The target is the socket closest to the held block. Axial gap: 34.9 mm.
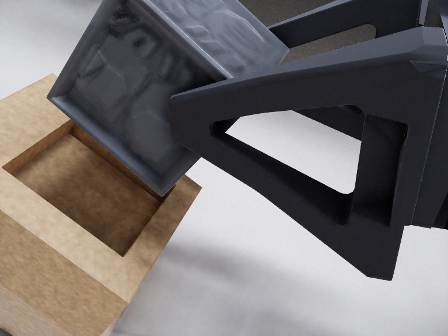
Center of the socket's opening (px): (100, 177)
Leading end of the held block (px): (138, 118)
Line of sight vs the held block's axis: 53 degrees
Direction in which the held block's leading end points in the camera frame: [-0.59, 0.57, 0.57]
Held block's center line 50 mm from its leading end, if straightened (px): (204, 16)
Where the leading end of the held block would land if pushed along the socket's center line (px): (102, 173)
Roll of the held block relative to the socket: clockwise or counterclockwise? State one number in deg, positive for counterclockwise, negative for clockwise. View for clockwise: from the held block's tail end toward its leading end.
0
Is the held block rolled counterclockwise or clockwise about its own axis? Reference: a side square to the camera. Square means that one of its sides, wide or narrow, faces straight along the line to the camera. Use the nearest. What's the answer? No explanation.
Clockwise
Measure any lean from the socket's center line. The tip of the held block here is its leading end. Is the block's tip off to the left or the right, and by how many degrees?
The left, 4°
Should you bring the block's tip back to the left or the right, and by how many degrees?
The right, 4°
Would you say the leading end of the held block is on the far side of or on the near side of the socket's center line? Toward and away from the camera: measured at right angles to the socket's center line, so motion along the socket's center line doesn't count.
Far side
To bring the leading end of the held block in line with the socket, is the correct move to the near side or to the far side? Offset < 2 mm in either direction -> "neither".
Near side
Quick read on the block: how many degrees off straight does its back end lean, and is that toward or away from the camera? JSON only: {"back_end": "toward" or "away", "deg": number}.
{"back_end": "toward", "deg": 4}
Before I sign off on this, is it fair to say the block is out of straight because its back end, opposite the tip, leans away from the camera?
No
